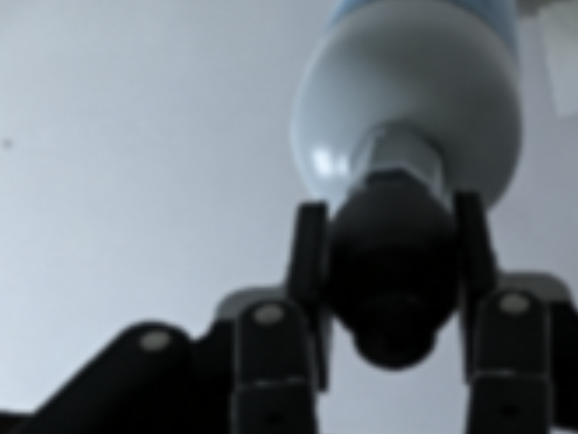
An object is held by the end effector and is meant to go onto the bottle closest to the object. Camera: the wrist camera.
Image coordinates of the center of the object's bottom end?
(392, 237)

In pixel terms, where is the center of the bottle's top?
(393, 203)

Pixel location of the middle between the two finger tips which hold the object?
(391, 236)

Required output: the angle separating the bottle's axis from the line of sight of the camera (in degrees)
30

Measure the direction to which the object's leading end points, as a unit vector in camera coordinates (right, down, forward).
[0.06, -0.56, 0.83]

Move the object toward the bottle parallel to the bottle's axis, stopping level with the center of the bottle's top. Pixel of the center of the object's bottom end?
(402, 186)

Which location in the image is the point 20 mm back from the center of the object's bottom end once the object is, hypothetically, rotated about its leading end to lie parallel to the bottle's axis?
(382, 290)

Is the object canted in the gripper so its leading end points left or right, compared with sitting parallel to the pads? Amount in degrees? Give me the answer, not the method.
0 deg

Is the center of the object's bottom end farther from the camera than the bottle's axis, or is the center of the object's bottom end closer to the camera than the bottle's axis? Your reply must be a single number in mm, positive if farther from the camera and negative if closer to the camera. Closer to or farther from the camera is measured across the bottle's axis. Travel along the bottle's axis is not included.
-4.9

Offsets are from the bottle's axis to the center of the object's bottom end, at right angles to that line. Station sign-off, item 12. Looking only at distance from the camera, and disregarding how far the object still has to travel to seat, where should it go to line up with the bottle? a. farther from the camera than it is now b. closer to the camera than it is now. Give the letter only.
a

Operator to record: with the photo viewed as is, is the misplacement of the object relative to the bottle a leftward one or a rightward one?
Rightward

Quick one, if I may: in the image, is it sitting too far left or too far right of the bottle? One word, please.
right

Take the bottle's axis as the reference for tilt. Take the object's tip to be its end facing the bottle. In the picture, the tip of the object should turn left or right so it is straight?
right

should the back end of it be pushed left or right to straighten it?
left
